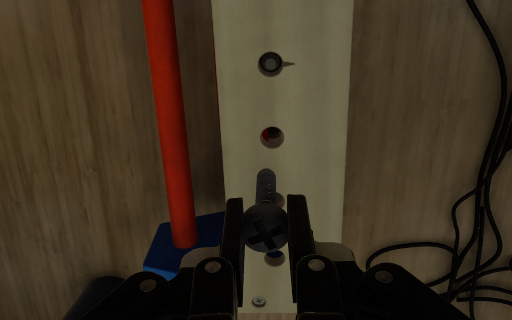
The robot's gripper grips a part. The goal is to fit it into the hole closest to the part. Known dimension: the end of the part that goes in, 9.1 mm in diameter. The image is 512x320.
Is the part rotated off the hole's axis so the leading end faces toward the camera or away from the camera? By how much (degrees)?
3 degrees toward
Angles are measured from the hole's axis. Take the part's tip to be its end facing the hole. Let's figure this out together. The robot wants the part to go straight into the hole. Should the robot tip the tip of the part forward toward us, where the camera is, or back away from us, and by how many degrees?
Back away from us, 3 degrees.
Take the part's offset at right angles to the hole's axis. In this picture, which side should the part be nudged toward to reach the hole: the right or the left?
It should be nudged toward the right.
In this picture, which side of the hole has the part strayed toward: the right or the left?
It has strayed toward the left.
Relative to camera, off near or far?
Far
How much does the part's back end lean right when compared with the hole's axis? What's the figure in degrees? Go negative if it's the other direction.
0
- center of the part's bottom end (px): [266, 172]
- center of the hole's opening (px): [272, 137]
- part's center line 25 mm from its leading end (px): [265, 200]
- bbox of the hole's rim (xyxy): [261, 127, 283, 148]
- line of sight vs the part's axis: 29 degrees
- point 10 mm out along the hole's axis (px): [272, 144]
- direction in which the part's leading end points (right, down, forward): [0.03, -0.46, 0.89]
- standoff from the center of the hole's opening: 33.9 mm
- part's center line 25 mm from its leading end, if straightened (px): [265, 198]
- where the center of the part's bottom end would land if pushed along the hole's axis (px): [267, 145]
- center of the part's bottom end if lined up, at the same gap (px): [272, 164]
